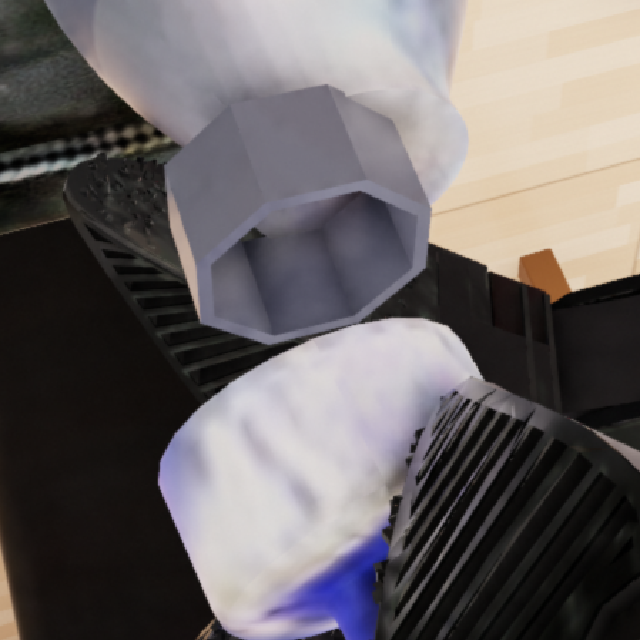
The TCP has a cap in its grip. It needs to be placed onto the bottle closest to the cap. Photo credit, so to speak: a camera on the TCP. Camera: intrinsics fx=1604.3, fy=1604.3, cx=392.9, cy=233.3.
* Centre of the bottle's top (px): (315, 266)
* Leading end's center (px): (311, 413)
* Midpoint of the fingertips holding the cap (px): (356, 450)
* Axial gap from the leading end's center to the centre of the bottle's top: 14.8 mm
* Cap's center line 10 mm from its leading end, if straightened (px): (345, 508)
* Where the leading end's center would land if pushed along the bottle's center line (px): (267, 285)
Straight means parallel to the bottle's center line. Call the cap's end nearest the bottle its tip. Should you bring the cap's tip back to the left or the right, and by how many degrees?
The right, 6°
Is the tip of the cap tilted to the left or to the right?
The tip is tilted to the left.
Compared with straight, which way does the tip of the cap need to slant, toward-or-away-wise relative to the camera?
Away from the camera
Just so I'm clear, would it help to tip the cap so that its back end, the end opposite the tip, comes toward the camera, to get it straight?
Yes
